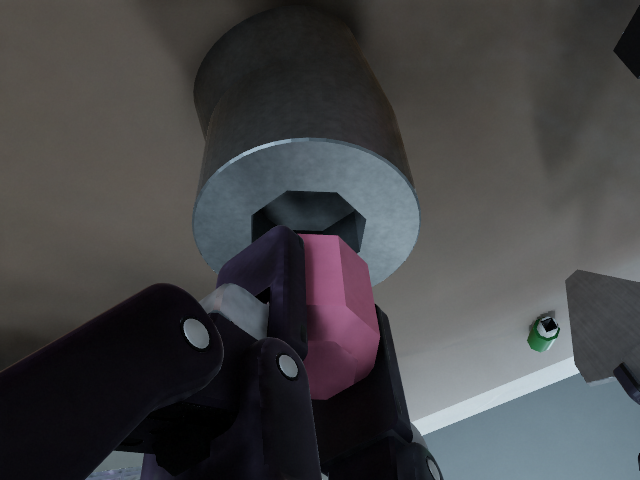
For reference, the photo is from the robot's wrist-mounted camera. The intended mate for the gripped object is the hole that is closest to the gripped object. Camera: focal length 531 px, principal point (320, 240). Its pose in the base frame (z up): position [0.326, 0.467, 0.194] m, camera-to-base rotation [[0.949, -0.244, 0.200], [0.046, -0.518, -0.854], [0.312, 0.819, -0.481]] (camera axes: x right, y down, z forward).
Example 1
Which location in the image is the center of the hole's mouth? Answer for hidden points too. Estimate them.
(307, 234)
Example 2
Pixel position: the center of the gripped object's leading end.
(309, 279)
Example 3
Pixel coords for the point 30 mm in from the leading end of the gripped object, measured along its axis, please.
(312, 371)
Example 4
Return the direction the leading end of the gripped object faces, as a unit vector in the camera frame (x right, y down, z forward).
[-0.04, -0.58, 0.81]
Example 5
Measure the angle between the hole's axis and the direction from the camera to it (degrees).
45°
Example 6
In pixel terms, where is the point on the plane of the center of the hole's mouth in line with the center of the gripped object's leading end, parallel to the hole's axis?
(307, 226)
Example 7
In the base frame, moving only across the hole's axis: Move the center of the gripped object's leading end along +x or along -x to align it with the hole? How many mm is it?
-x, 0.1 mm
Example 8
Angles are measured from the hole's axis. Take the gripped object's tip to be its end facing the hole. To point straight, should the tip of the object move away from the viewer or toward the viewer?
toward
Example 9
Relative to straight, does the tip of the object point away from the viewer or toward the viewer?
away
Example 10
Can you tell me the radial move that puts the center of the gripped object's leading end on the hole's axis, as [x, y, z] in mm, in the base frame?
[-0.1, -3.1, 0.8]
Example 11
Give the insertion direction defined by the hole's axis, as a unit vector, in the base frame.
[0.27, -0.23, -0.93]
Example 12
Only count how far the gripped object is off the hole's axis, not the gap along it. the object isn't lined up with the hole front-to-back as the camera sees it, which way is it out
forward, toward the camera
